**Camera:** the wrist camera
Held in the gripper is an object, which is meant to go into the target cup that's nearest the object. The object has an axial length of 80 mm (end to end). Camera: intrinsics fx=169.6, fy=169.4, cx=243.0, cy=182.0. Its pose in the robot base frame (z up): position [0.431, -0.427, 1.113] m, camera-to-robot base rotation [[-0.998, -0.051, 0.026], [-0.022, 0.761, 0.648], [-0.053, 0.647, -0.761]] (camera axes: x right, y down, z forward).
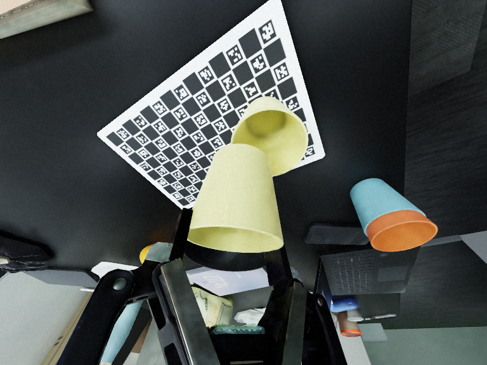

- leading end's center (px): [241, 162]
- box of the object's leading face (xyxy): [214, 142, 269, 178]
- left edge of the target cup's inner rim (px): [232, 147]
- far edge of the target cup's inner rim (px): [266, 175]
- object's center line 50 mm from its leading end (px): [236, 207]
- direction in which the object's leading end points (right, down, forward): [0.08, -0.84, 0.54]
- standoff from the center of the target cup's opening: 8.9 mm
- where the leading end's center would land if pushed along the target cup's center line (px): [242, 158]
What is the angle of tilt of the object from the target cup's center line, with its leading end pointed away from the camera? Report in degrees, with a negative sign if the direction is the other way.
-17
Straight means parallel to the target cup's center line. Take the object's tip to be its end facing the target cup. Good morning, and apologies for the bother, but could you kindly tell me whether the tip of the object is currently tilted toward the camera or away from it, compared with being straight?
Toward
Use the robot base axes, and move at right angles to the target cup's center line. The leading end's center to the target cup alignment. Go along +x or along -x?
-x
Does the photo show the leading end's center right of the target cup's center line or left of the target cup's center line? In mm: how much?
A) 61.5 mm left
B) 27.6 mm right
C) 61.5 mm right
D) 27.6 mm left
D
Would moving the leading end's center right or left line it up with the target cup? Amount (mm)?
right, 27.6 mm
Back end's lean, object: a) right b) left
b
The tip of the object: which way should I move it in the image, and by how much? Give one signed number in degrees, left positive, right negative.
3°
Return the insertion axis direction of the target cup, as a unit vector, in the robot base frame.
[0.00, 0.00, -1.00]
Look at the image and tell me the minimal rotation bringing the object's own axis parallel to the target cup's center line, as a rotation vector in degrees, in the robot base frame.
[17, -1, 0]
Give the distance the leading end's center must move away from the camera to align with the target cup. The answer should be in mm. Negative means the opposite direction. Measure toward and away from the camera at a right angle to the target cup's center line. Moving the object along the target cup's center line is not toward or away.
-12.9
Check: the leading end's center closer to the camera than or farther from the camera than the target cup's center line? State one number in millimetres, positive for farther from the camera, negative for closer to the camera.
12.9
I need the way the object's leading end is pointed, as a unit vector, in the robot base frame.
[-0.03, -0.29, -0.96]
